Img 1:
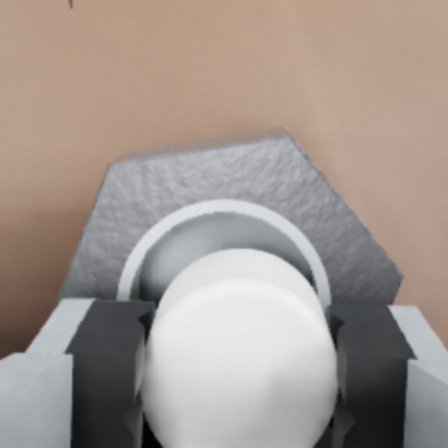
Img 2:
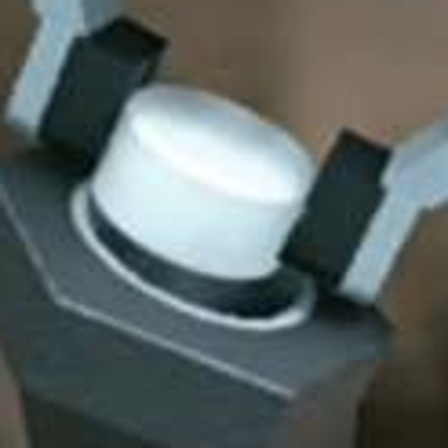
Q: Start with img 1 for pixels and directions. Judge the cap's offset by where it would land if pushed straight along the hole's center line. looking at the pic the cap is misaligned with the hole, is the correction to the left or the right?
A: to the left
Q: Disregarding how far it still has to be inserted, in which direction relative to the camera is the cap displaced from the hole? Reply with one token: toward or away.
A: away
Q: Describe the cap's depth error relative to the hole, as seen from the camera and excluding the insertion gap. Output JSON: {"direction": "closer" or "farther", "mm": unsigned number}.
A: {"direction": "farther", "mm": 3.8}
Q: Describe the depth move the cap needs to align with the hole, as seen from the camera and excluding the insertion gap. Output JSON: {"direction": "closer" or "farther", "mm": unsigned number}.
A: {"direction": "closer", "mm": 3.8}
